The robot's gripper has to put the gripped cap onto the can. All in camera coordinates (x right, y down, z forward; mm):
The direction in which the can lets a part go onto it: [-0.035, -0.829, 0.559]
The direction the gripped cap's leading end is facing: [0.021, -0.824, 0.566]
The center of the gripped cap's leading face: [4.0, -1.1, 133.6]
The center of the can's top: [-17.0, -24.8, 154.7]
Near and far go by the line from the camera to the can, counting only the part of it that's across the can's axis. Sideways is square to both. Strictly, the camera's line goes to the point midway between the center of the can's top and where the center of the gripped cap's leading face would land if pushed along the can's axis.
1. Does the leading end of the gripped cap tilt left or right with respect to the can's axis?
right

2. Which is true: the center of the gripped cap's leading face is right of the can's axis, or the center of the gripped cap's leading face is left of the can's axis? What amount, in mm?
right, 19.8 mm

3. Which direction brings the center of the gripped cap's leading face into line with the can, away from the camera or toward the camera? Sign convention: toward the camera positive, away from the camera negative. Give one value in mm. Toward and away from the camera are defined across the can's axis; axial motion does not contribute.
-4.8

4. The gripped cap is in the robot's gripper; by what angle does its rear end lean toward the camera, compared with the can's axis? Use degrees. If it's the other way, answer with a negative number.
0
